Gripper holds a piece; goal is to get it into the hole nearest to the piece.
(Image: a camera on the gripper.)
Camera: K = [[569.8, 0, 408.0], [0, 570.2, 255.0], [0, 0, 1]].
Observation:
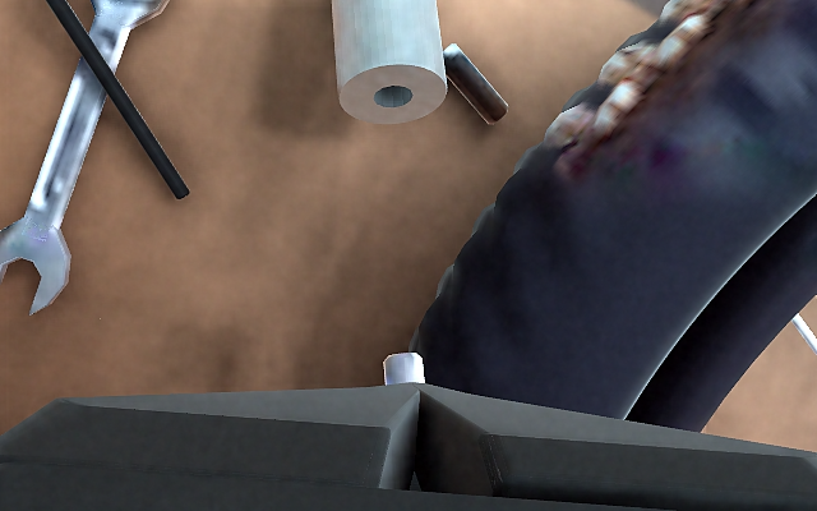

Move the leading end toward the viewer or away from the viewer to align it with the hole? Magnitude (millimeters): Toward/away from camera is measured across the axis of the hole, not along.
Away, 8.7 mm

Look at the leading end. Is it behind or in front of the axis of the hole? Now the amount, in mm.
In front, 8.7 mm
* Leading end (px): x=402, y=354
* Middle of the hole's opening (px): x=393, y=96
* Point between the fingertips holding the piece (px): x=413, y=419
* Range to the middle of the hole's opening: 14.1 cm
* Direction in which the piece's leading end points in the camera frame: [-0.10, -0.96, 0.28]
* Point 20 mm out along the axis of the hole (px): x=400, y=173
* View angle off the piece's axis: 84°
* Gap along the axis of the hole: 61.8 mm
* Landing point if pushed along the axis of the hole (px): x=377, y=77
